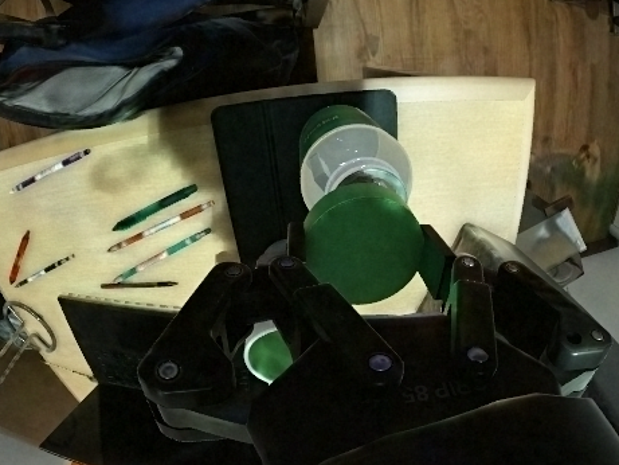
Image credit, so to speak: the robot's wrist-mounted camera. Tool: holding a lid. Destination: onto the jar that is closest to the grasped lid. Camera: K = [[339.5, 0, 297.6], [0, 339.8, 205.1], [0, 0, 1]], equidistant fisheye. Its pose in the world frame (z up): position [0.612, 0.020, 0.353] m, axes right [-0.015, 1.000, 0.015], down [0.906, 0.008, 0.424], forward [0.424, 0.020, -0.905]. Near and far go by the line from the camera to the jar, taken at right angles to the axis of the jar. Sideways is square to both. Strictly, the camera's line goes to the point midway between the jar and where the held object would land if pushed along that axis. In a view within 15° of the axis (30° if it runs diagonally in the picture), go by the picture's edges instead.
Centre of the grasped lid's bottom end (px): (359, 238)
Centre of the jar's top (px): (369, 206)
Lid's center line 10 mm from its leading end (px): (362, 247)
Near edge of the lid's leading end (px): (337, 187)
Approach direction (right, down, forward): [-0.01, -0.42, 0.91]
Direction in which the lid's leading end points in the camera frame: [0.01, -0.37, 0.93]
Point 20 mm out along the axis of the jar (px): (377, 222)
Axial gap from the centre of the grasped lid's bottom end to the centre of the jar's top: 32.8 mm
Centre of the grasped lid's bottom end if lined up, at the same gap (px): (382, 233)
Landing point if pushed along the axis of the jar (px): (349, 210)
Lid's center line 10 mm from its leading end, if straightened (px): (362, 248)

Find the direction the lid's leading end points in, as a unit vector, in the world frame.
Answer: [0.06, 0.02, -1.00]

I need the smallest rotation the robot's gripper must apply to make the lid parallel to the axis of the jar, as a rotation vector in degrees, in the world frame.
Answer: [-1, 3, 0]

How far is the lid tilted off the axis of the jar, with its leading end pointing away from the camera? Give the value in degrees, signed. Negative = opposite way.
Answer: 4

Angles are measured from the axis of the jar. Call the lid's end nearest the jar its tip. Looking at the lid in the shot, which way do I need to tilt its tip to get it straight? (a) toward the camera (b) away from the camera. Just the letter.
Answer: a

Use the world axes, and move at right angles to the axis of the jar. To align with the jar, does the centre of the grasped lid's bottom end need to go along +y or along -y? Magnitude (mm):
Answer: 12.0 mm +y

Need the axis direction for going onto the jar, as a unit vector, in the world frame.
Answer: [0.00, 0.00, -1.00]
